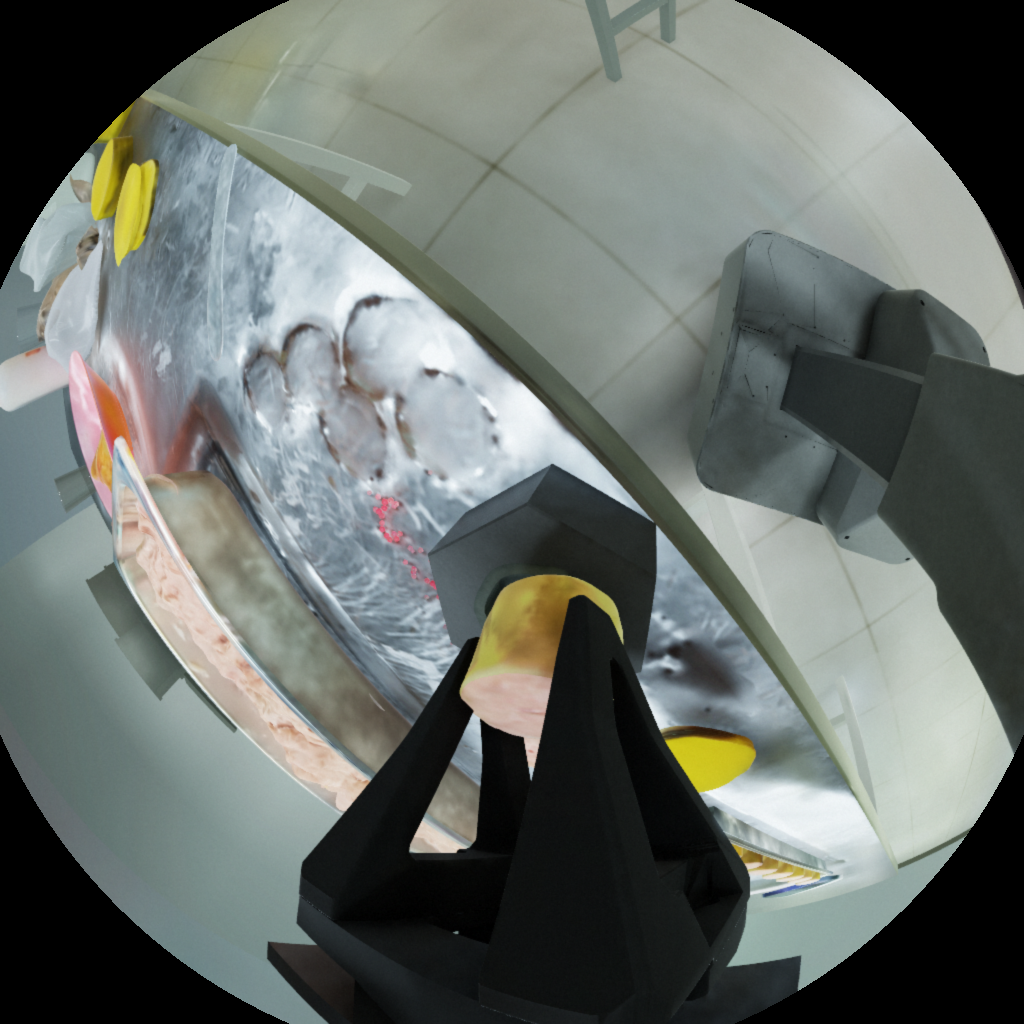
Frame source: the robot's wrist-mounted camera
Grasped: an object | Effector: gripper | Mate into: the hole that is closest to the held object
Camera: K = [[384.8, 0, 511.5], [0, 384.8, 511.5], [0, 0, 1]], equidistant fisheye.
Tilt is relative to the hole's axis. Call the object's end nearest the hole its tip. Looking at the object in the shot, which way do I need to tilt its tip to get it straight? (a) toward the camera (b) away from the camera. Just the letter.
b
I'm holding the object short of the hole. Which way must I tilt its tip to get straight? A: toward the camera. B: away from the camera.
B
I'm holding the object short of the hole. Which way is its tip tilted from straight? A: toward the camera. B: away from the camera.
A
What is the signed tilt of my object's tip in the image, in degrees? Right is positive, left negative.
-8°
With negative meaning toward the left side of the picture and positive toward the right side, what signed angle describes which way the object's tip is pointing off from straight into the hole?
-8°
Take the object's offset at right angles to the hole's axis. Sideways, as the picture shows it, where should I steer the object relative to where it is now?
Further left
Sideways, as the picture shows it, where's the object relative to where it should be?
Too far right
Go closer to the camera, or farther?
Farther.
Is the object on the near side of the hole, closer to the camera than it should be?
Yes
